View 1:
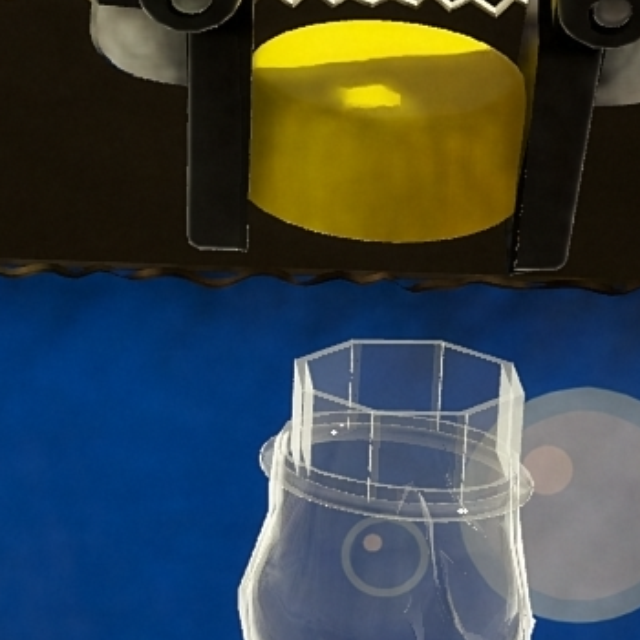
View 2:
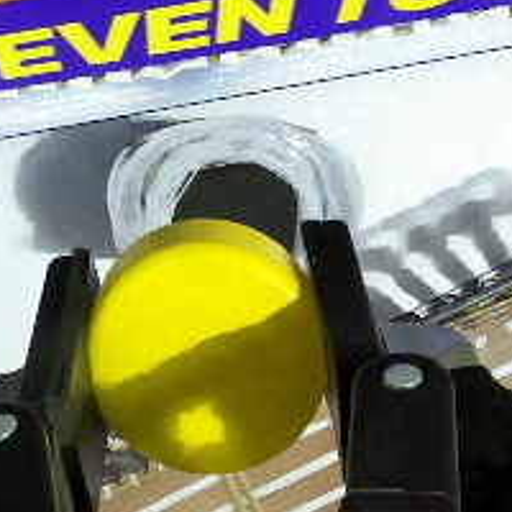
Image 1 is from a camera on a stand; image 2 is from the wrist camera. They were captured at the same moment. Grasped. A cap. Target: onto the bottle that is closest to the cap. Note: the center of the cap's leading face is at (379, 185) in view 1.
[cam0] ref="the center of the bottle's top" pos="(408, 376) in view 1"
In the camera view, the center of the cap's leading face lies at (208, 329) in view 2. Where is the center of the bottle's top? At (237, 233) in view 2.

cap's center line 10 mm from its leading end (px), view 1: (383, 111)
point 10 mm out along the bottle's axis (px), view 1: (413, 302)
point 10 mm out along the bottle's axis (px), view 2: (237, 238)
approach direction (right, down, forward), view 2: [0.04, -0.11, 0.99]
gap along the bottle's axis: 29.0 mm
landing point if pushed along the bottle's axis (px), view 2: (214, 301)
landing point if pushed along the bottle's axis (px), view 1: (366, 406)
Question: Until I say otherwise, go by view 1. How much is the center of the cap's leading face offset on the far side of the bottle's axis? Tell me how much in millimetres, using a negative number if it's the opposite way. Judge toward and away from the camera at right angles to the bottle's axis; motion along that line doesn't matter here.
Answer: -12.2
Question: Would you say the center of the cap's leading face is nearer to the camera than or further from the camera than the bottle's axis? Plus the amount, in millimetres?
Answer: nearer, 12.2 mm
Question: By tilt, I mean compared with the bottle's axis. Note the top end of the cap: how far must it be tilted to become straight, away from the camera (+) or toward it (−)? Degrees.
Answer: 7°
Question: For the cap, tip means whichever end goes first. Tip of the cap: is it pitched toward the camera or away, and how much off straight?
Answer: Away, 7°
